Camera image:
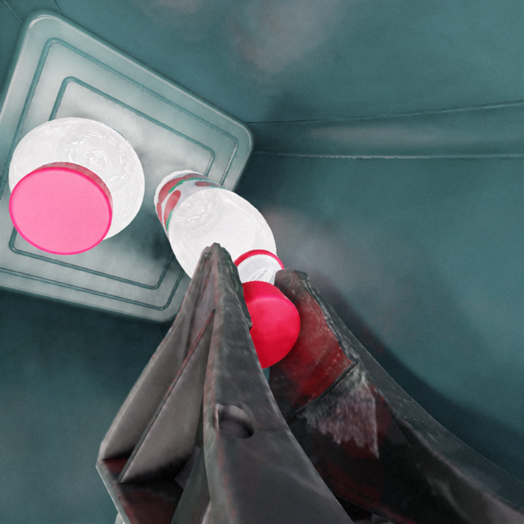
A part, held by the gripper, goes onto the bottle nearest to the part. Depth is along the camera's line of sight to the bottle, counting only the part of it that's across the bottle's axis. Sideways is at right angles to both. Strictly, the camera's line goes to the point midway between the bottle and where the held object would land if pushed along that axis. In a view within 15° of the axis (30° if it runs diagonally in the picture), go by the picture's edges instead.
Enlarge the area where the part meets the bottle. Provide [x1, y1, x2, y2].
[120, 210, 320, 410]
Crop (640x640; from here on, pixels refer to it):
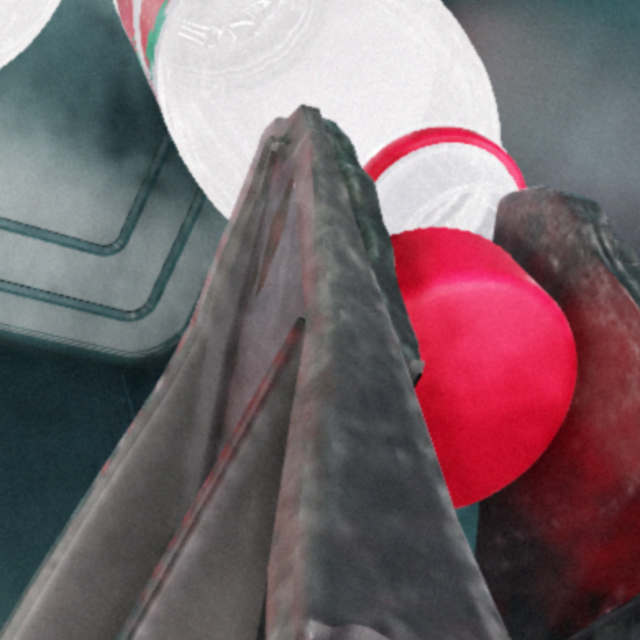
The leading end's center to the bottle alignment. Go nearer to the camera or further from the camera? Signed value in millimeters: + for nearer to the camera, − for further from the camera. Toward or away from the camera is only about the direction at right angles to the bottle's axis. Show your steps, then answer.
Leading end at (417, 344), bottle at (470, 259)
Gap along the axis ≈ 24.2 mm
Pushed straight on, it lands at (359, 262)
Its miss has a component of 67.7 px nearer to the camera
Scale that way ≈ 5.77 px/mm
Offset = 67.7 / 5.77 = 11.7 mm
Answer: -11.7
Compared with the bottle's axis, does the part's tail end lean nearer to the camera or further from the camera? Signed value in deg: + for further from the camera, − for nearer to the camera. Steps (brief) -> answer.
If it were straight, the part would be seen about 36° from end-on
It's seen about 36° from end-on
Its tail end leans 36 - 36 = 0°
Answer: 0
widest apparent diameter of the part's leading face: 259 px
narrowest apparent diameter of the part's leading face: 210 px
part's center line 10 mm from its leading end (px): (448, 385)
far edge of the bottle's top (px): (510, 311)
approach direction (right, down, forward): [-0.37, -0.35, 0.86]
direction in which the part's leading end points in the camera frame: [-0.38, -0.33, 0.86]
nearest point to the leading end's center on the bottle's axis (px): (542, 337)
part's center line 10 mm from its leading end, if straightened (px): (447, 387)
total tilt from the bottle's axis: 1 degree
